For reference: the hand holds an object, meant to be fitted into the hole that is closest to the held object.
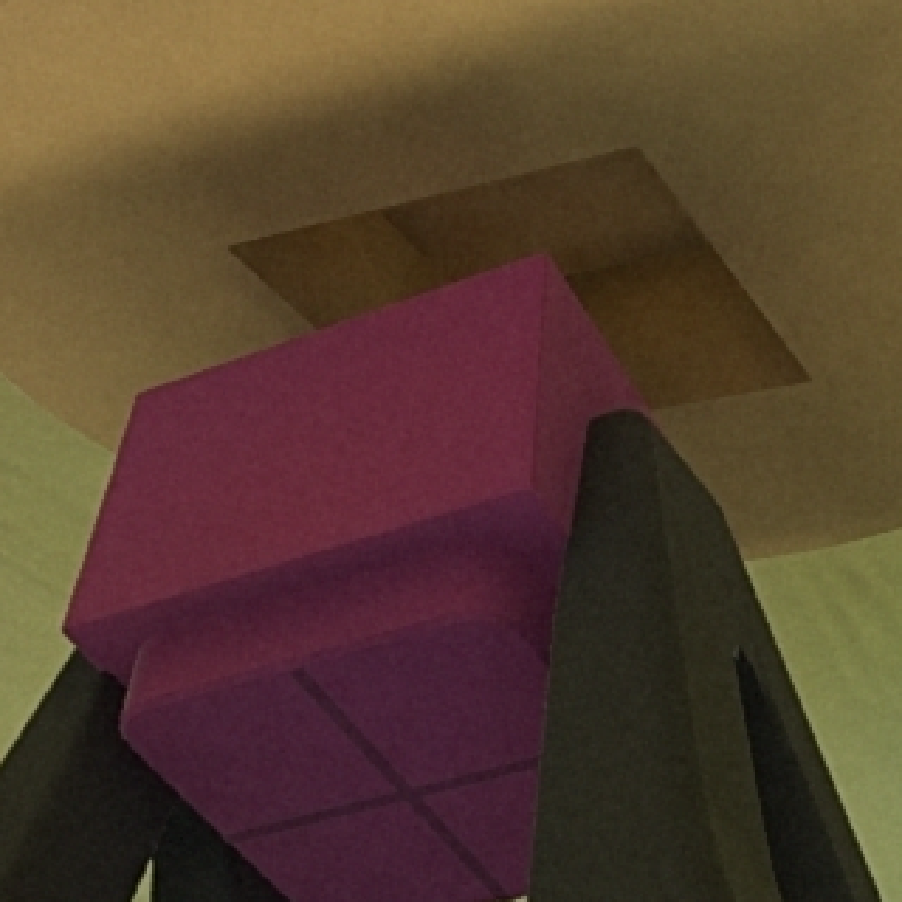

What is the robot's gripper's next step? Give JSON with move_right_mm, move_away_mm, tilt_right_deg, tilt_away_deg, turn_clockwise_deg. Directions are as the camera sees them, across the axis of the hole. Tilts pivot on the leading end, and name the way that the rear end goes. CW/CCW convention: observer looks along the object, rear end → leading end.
{"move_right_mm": 4.9, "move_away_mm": -2.1, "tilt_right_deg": 0, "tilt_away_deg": 15, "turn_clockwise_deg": 0}

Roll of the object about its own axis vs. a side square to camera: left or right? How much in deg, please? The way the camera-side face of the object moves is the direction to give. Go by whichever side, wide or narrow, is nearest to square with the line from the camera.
32.9 deg left

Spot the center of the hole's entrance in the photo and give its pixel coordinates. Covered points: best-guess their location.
(529, 316)

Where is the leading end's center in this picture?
(445, 475)

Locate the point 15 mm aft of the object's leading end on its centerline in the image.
(424, 658)

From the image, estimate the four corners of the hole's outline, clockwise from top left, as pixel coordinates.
(224, 246), (637, 145), (813, 381), (446, 446)

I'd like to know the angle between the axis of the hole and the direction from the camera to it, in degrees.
59.1

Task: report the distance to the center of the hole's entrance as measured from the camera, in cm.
12.9 cm

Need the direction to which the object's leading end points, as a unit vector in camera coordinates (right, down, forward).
[0.05, -0.57, 0.82]

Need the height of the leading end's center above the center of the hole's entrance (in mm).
12.3

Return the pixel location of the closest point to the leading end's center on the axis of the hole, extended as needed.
(516, 468)

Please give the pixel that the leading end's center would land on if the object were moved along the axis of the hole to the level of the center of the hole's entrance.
(462, 324)
